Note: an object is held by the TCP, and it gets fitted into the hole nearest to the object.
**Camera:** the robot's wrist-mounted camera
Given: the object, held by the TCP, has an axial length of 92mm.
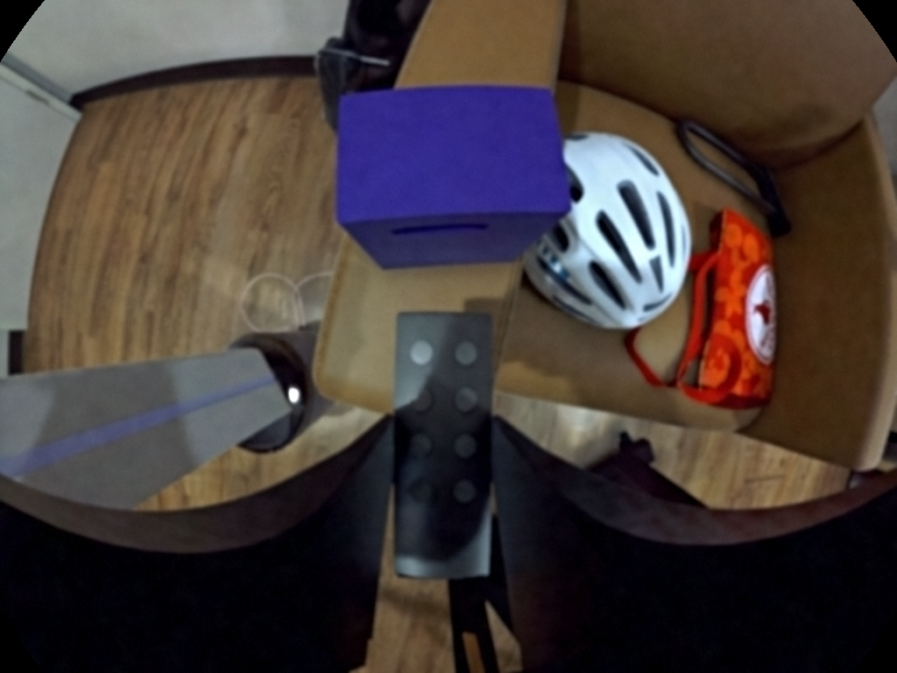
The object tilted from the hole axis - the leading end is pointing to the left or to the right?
right
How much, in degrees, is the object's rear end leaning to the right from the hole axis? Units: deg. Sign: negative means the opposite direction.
-4
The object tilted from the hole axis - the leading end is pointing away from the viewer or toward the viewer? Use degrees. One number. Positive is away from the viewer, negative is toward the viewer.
12
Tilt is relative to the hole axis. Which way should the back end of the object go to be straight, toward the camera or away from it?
Away from the camera, by 12°.
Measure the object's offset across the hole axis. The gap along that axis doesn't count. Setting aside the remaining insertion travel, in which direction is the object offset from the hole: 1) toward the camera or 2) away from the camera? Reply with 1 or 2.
2
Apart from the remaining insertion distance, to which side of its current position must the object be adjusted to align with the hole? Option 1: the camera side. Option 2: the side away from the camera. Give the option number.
1
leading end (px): (444, 314)
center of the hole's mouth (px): (439, 228)
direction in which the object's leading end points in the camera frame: [0.01, -0.98, 0.18]
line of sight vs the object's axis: 76 degrees
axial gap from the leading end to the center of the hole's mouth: 28.6 mm
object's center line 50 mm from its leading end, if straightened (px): (453, 455)
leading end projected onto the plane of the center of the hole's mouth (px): (439, 232)
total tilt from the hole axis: 13 degrees
